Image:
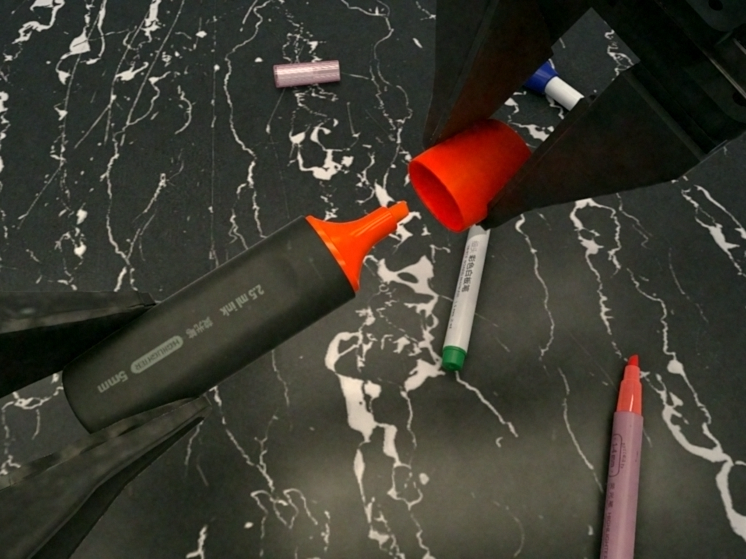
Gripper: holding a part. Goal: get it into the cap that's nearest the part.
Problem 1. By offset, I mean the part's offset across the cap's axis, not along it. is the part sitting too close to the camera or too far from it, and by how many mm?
too close to the camera, 4.3 mm
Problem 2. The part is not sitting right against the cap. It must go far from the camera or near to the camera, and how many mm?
Far from the camera, by 4.3 mm.
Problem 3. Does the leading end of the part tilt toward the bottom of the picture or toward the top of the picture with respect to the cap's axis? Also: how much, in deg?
1° up
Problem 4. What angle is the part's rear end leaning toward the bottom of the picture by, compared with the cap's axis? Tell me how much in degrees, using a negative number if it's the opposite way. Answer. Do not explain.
1
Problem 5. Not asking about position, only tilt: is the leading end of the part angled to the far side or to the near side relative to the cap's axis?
Near side
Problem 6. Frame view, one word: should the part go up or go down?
down
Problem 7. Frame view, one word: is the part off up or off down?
up
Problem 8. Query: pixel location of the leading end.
(408, 206)
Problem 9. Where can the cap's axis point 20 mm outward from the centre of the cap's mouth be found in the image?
(382, 228)
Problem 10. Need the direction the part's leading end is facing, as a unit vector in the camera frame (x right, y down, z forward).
[0.82, -0.53, 0.19]
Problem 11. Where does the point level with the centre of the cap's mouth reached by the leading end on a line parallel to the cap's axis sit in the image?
(438, 188)
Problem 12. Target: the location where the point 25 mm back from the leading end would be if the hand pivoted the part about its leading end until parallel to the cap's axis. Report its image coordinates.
(336, 249)
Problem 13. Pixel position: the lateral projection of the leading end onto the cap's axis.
(405, 214)
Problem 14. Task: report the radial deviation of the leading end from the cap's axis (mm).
4.6
